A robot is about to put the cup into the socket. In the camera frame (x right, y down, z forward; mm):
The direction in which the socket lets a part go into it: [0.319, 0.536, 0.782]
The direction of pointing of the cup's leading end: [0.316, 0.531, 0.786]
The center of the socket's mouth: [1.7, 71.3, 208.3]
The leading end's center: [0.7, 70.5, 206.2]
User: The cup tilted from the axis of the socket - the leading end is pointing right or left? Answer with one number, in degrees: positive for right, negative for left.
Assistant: 0
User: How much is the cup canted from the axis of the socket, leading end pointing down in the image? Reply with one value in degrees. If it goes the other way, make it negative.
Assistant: 0
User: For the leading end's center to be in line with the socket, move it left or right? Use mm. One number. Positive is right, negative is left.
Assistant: 0.2
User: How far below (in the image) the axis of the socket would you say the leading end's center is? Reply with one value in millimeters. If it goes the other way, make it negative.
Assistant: 0.6
